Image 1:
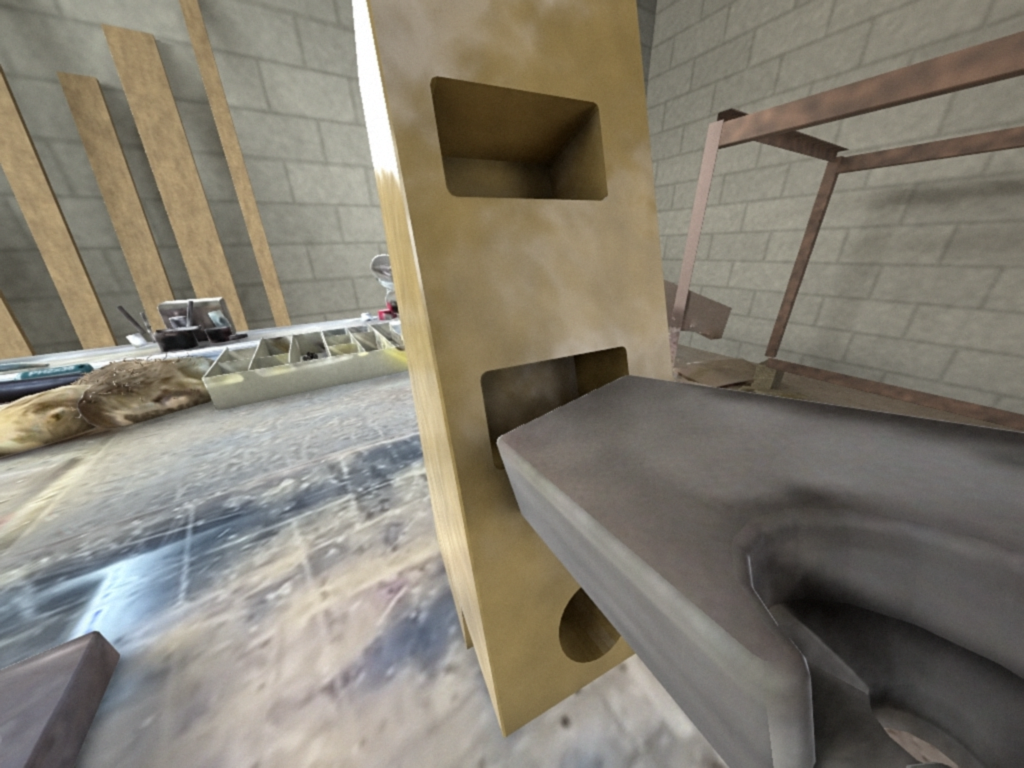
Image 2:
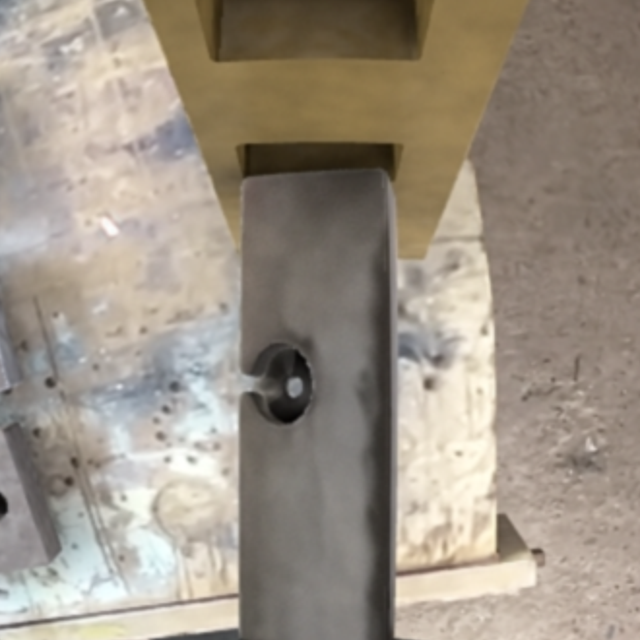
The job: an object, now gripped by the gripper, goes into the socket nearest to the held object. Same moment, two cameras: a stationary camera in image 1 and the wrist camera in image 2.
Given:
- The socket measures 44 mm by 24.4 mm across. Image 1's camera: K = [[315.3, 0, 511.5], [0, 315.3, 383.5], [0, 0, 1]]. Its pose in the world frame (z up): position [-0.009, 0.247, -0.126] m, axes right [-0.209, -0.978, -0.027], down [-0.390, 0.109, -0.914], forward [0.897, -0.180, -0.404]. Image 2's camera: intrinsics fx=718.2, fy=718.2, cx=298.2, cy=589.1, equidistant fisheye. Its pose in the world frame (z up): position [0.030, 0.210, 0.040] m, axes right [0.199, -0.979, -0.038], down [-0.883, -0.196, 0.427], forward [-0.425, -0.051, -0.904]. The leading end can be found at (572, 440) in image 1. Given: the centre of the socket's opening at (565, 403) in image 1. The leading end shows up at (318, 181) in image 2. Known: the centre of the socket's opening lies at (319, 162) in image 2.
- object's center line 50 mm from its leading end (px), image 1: (813, 559)
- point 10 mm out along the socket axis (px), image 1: (588, 408)
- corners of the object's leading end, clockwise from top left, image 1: (491, 437), (619, 374), (636, 443), (520, 513)
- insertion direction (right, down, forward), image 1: [-0.38, -0.05, 0.92]
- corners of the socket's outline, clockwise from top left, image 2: (233, 144), (404, 143), (396, 182), (244, 182)
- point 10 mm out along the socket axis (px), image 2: (319, 193)
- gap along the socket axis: 1 mm
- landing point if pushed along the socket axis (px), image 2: (318, 177)
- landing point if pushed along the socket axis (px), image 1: (569, 439)
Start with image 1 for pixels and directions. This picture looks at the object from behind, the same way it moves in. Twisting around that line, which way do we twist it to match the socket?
Clockwise.
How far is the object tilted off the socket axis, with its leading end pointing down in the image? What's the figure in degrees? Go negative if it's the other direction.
-3.4
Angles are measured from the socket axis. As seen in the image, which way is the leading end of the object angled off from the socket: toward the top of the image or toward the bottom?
top
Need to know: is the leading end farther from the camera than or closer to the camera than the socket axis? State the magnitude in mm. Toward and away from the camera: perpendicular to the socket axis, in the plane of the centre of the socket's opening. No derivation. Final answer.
farther, 4 mm
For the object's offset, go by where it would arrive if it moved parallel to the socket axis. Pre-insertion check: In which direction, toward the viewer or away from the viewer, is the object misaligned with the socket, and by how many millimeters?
Away from the viewer, 4 mm
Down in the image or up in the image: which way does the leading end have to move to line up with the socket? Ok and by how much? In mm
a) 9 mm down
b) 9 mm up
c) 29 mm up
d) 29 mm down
b
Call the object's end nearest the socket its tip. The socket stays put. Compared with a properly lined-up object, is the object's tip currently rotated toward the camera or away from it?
The tip is rotated 2.0° toward the camera.
